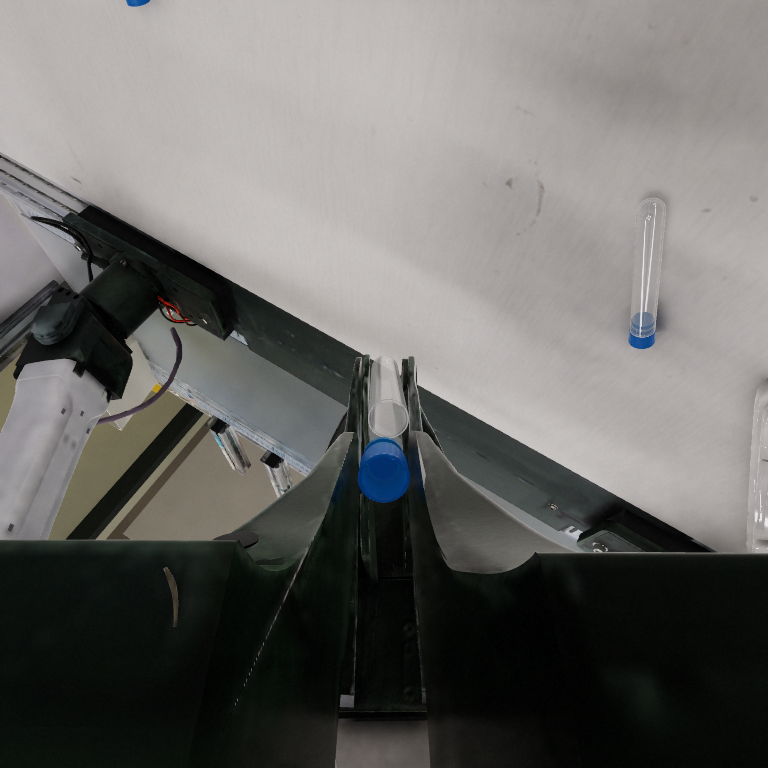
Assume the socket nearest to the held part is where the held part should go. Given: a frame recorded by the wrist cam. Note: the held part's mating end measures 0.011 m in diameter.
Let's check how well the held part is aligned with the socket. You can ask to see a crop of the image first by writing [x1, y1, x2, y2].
[290, 350, 440, 500]
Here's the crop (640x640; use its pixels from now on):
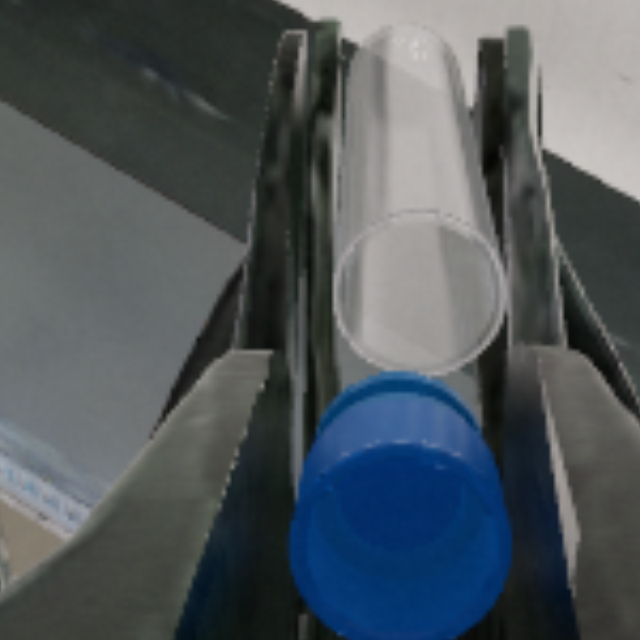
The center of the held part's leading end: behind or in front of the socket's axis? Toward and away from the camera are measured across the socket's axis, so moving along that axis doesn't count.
Behind
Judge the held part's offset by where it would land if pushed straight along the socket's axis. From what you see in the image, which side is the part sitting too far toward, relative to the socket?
The left
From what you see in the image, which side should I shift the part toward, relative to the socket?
The right
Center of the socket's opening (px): (420, 294)
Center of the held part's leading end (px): (398, 443)
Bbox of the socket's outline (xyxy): [338, 215, 501, 371]
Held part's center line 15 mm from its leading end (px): (400, 537)
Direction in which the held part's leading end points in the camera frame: [-0.01, -0.24, 0.97]
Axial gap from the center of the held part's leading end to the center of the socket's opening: 11 mm
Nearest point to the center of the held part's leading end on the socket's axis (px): (423, 348)
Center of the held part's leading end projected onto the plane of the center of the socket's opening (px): (396, 383)
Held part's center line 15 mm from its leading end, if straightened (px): (402, 537)
